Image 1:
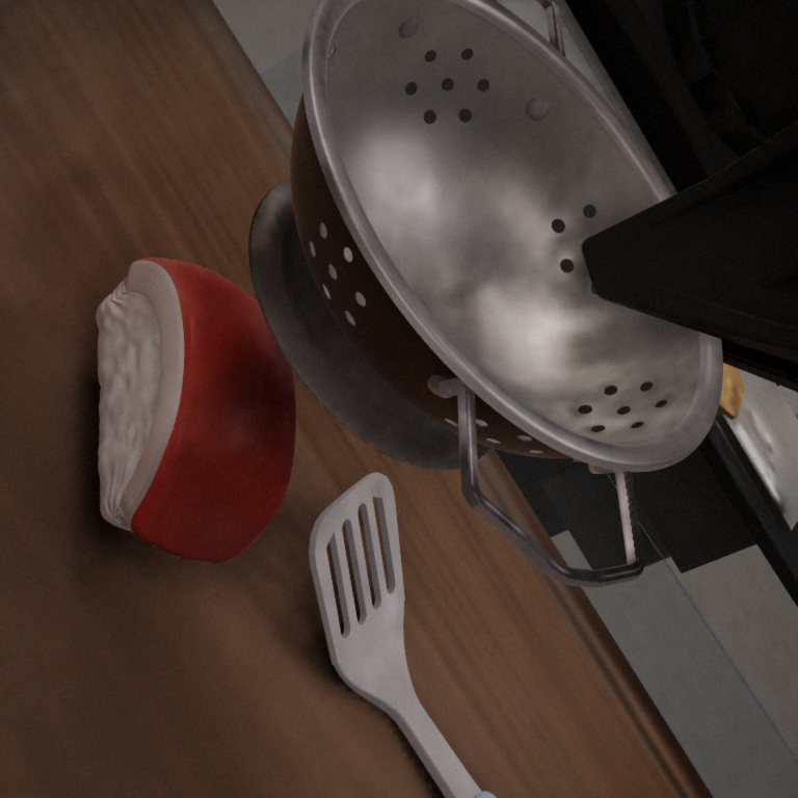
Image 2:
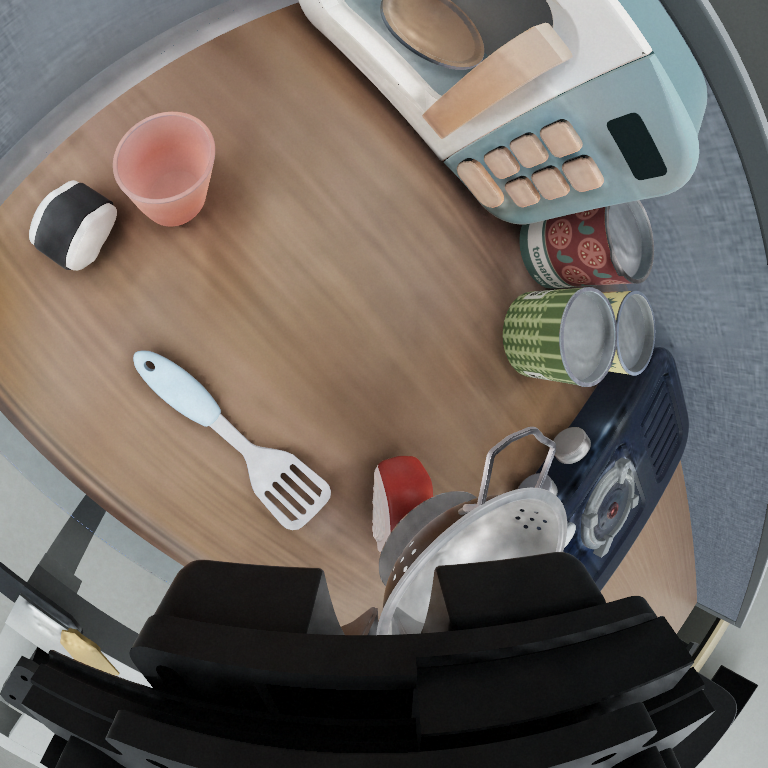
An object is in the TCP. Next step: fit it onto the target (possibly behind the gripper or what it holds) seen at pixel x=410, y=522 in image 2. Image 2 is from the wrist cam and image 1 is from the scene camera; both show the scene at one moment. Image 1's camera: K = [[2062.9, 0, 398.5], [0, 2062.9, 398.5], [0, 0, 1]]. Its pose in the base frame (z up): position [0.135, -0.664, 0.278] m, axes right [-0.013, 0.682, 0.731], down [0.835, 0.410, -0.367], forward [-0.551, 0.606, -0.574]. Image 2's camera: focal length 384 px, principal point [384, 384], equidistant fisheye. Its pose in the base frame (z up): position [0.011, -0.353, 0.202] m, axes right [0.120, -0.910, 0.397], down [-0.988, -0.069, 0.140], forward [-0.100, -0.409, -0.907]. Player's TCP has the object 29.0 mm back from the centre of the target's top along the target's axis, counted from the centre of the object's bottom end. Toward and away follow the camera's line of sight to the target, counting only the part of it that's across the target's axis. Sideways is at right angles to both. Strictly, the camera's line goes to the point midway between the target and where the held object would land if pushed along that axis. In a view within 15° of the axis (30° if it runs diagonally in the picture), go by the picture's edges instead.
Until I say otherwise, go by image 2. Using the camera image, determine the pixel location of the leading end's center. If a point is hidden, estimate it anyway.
[435, 545]

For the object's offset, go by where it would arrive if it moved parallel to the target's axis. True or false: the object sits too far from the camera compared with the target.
False

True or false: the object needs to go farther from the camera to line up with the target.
True

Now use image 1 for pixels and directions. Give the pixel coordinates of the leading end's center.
[379, 321]

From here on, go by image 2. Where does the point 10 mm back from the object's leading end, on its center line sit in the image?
[447, 557]

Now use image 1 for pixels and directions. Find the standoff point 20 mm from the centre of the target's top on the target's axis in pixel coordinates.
[335, 327]

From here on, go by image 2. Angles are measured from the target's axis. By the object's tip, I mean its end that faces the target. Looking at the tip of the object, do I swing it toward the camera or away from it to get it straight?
Away

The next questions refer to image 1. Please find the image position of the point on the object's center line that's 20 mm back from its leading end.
[456, 264]

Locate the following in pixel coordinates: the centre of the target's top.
[259, 369]

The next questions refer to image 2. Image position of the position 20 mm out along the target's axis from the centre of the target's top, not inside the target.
[428, 540]

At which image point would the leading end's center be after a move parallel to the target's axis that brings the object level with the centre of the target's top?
[407, 519]

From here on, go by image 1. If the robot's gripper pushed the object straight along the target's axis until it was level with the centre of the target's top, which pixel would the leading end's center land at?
[266, 382]
